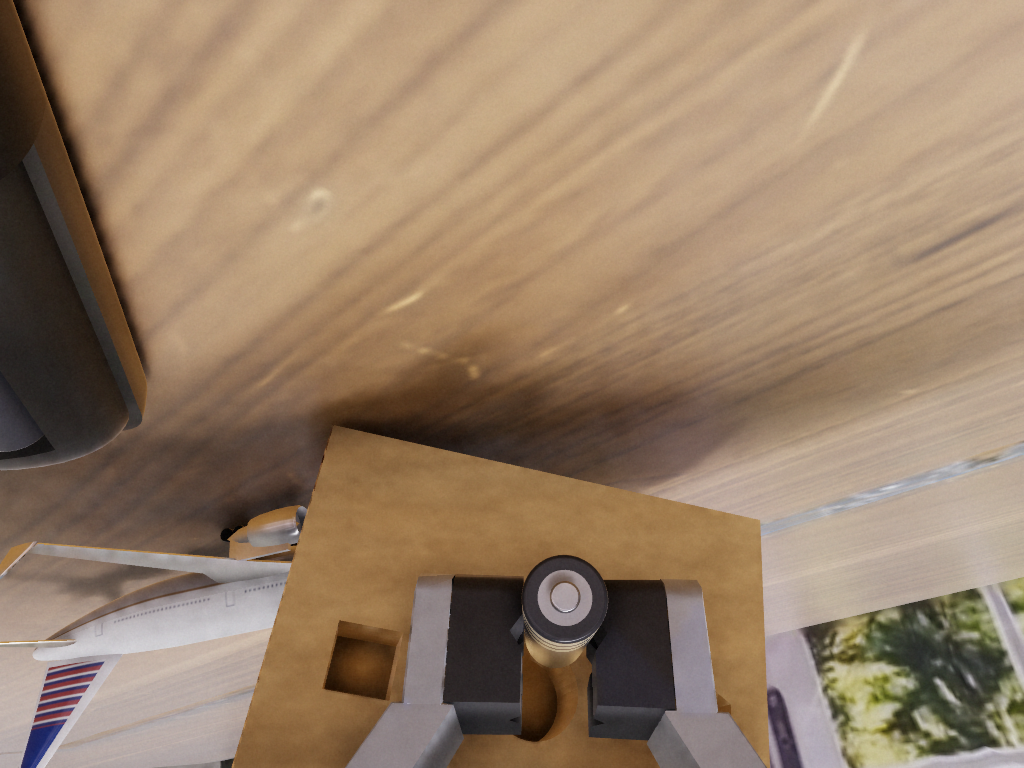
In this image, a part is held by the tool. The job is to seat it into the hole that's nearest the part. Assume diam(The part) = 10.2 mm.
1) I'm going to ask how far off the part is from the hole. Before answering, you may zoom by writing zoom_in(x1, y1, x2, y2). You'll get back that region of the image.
zoom_in(410, 498, 680, 768)
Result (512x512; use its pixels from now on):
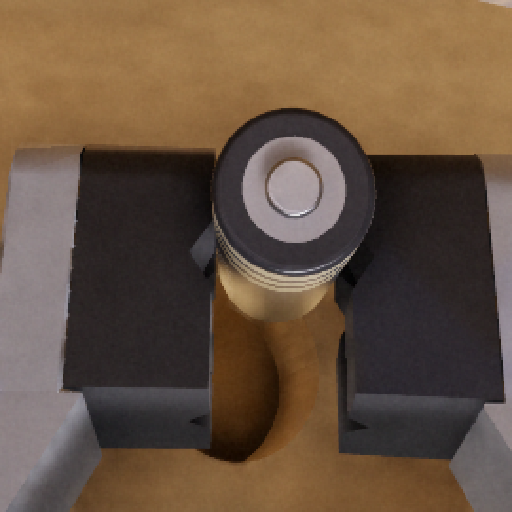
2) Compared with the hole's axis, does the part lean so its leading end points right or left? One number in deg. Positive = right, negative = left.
14.3
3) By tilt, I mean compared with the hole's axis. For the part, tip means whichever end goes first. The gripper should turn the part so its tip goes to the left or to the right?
So the tip goes to the left.
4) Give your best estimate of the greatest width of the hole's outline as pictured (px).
186 px
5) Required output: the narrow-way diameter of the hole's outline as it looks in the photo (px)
166 px
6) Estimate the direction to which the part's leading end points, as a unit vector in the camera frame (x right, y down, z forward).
[0.03, 0.41, 0.91]
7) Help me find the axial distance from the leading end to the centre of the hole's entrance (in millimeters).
10.0 mm
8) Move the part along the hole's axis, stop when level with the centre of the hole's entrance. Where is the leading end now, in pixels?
(246, 283)
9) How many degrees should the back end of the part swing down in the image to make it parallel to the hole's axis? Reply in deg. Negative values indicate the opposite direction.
-5.4
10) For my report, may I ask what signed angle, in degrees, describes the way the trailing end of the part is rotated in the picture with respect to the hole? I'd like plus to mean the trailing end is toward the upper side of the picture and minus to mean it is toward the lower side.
-5.4°
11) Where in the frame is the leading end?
(274, 262)
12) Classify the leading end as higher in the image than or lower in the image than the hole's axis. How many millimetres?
higher, 7.5 mm
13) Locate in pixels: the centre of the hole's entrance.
(235, 366)
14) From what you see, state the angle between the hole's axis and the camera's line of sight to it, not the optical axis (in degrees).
16.2°
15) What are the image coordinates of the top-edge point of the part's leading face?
(273, 203)
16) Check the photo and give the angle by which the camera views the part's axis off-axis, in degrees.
5.9°
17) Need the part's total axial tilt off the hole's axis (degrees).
15.3°
